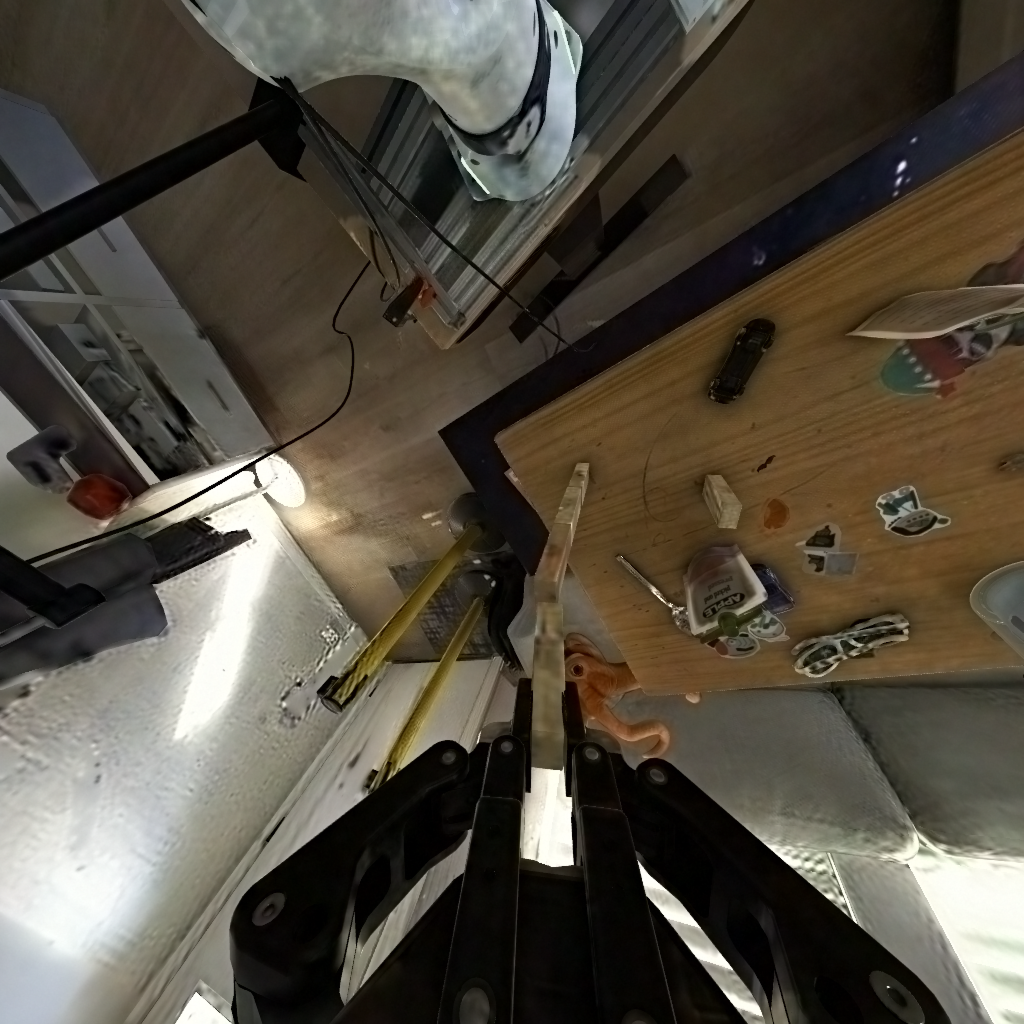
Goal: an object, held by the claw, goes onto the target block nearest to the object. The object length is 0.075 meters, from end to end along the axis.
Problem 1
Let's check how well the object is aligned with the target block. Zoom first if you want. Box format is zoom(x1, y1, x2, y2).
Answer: zoom(410, 550, 660, 800)
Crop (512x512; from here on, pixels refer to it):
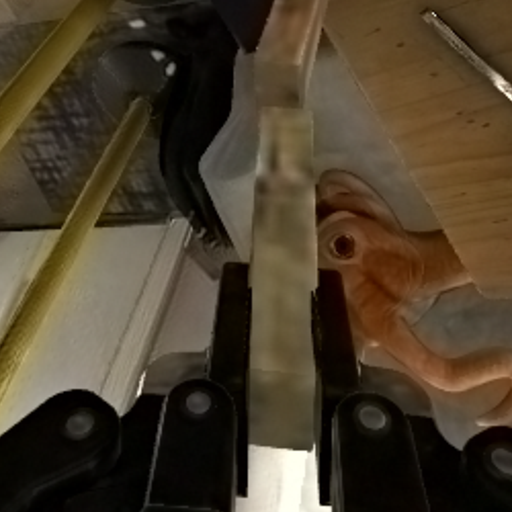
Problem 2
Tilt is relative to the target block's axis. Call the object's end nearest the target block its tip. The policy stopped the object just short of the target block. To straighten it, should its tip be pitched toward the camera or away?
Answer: Its tip should be pitched toward the camera.
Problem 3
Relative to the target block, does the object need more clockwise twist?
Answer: No.
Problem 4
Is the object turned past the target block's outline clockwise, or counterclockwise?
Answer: clockwise
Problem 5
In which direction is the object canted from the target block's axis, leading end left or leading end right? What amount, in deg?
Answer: 9 degrees left
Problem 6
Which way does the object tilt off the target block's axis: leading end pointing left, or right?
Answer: left
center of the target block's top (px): [276, 92]
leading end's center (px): [283, 140]
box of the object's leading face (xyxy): [257, 105, 312, 174]
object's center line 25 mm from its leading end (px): [283, 207]
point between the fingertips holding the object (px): [279, 306]
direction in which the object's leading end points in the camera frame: [0.11, -0.41, 0.91]
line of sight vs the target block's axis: 43 degrees
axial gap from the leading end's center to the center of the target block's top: 19.1 mm
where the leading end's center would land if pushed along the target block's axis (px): [295, 96]
